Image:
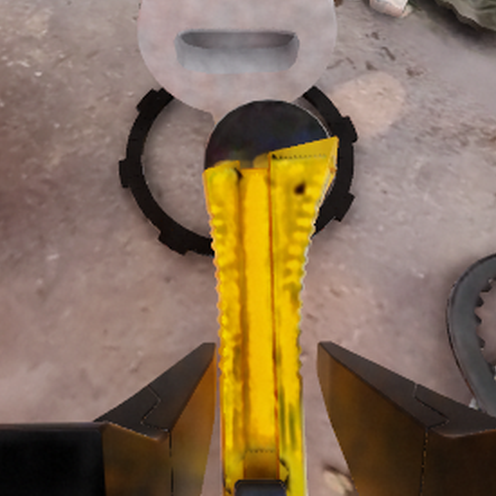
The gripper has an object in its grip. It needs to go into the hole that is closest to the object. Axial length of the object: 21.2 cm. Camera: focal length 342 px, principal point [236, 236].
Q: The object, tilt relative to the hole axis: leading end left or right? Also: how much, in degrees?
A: 0°

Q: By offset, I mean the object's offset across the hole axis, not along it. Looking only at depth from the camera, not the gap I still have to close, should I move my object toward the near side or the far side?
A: Toward the near side.

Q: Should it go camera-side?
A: Yes.

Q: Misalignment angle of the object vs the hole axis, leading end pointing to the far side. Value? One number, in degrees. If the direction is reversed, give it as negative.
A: -10

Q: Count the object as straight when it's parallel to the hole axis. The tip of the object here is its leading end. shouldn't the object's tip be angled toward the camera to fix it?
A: no

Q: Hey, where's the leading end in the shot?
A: [266, 103]

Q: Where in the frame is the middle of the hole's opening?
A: [236, 53]

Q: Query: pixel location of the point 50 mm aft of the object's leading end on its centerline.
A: [270, 250]

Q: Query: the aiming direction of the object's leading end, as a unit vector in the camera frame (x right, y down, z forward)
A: [-0.01, -0.99, 0.16]

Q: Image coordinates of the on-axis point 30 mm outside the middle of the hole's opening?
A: [236, 123]

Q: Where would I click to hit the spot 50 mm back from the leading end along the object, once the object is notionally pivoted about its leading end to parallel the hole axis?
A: [271, 244]

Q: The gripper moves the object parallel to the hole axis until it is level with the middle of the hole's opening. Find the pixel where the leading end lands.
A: [265, 56]

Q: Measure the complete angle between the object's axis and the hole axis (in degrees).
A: 10°
